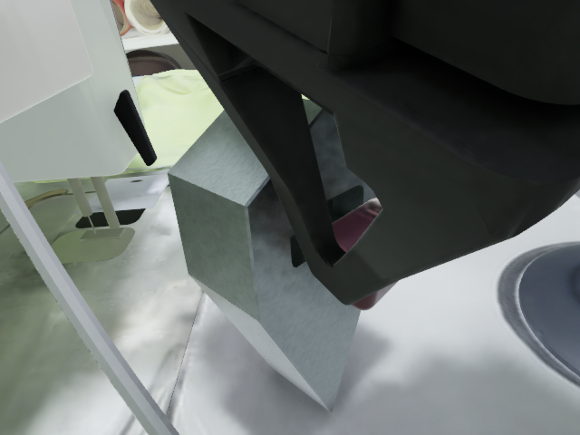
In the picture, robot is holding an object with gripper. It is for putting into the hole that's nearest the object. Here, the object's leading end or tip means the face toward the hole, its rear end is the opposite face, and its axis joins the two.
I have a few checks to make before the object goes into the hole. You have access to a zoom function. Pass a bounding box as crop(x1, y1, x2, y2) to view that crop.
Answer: crop(240, 140, 420, 320)
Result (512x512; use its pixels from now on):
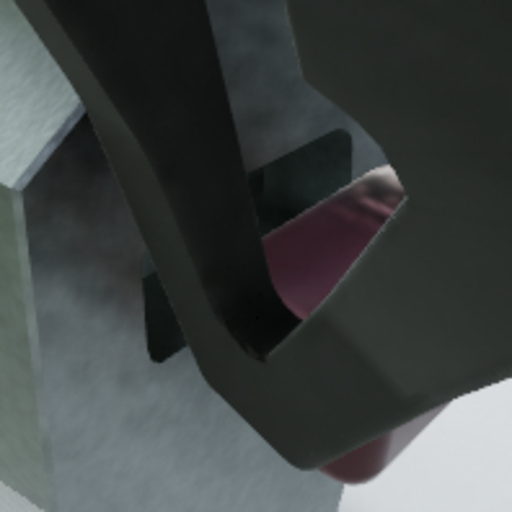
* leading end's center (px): [292, 256]
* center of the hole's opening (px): [256, 235]
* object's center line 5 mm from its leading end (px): [330, 278]
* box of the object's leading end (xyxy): [189, 147, 386, 376]
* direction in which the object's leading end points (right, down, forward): [-0.73, -0.43, 0.53]
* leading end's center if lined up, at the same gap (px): [284, 246]
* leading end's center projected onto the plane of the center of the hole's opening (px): [264, 245]
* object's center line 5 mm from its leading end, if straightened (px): [330, 272]
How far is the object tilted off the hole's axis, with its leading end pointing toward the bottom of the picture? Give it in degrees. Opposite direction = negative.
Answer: -7
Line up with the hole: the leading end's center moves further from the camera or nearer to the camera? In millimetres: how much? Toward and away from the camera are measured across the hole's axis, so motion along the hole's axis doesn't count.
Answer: nearer, 2 mm
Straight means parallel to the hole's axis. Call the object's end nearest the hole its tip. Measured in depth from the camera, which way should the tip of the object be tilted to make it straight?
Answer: Away from the camera
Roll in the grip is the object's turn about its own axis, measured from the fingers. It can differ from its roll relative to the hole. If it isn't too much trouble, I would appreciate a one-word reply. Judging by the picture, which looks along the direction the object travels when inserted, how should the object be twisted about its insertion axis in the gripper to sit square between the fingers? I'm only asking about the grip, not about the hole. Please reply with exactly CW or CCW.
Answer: CCW
